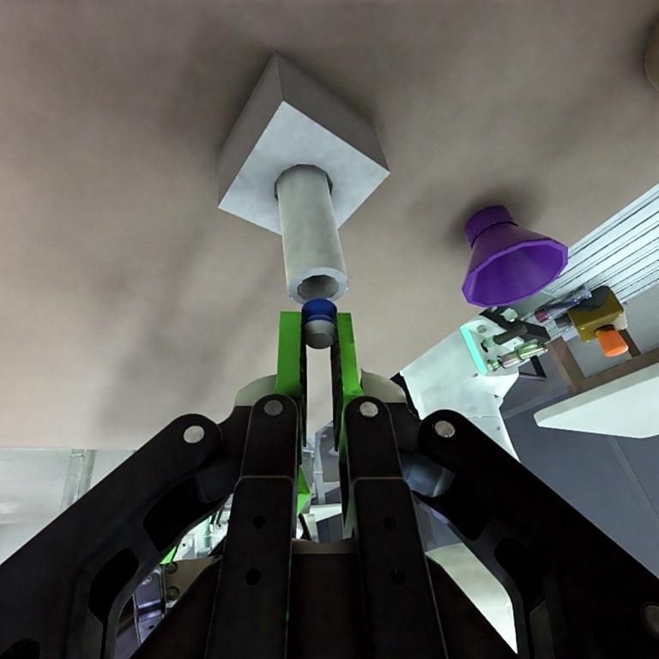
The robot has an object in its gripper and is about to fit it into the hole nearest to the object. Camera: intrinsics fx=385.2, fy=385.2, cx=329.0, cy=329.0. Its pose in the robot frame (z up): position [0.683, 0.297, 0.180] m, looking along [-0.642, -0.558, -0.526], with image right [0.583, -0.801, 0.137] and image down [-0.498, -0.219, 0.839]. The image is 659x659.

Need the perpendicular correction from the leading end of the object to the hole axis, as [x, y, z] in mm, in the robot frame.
[4.3, 2.8, 0.0]

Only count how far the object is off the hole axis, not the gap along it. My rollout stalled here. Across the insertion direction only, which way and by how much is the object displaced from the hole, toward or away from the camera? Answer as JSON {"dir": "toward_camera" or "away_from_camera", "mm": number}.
{"dir": "away_from_camera", "mm": 5}

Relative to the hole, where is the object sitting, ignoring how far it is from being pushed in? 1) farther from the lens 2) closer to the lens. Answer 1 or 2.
1

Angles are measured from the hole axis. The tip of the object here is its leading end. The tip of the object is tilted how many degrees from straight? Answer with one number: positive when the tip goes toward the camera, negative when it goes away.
-6°

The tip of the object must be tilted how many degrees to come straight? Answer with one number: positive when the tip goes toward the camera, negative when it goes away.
+6°

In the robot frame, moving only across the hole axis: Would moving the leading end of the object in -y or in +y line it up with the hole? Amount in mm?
+y, 3 mm

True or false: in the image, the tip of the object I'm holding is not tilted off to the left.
True

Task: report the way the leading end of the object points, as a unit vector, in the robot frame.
[-0.01, -0.16, -0.99]

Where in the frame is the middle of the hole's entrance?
(318, 288)

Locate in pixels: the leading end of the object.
(319, 306)

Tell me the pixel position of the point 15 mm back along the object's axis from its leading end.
(319, 339)

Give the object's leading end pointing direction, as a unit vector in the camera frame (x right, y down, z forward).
[-0.02, -0.79, 0.62]

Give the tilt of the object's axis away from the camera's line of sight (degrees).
48 deg

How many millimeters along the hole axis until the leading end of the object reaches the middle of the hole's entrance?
4 mm

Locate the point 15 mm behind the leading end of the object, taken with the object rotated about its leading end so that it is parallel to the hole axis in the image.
(324, 341)

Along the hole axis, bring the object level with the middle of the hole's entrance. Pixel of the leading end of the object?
(318, 297)
